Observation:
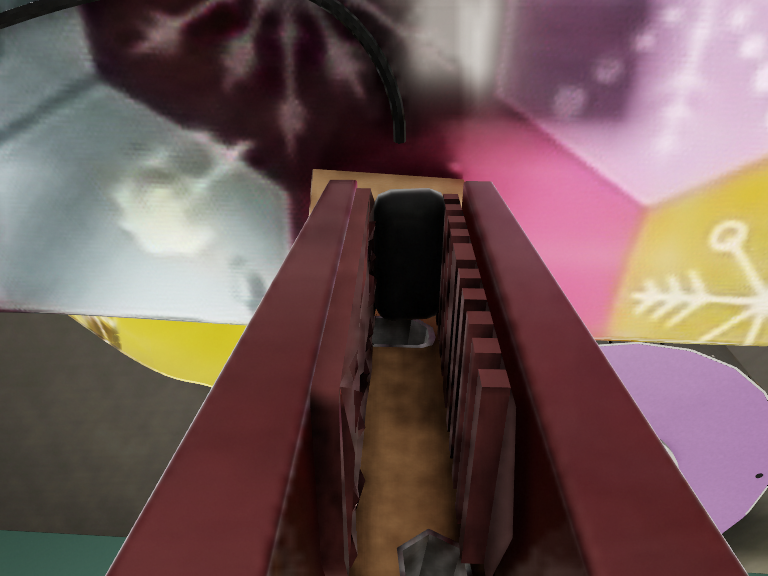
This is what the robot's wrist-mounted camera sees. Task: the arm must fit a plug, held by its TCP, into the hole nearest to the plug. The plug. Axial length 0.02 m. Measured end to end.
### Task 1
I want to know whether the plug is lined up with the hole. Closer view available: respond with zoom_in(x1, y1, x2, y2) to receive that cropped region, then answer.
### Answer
zoom_in(270, 120, 530, 380)
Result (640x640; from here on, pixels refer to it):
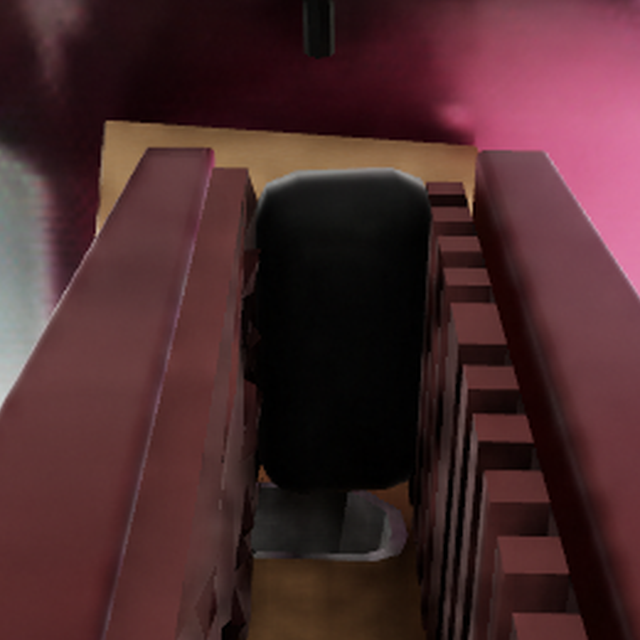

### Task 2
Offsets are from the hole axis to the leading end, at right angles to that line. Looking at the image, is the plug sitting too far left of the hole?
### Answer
No

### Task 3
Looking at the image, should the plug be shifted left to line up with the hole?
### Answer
Yes

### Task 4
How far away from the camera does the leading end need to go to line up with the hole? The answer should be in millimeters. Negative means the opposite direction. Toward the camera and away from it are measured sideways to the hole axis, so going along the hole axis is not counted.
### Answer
-0.3

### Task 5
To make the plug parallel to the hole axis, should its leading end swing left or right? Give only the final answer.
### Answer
Left

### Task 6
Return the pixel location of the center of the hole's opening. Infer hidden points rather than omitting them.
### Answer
(305, 519)

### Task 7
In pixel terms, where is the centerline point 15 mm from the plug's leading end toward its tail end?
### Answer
(344, 256)

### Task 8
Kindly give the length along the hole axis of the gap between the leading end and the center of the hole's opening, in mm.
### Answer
3.2 mm

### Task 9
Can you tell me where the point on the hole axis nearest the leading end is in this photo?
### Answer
(310, 477)

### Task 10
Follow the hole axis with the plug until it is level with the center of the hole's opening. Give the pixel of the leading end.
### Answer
(331, 520)
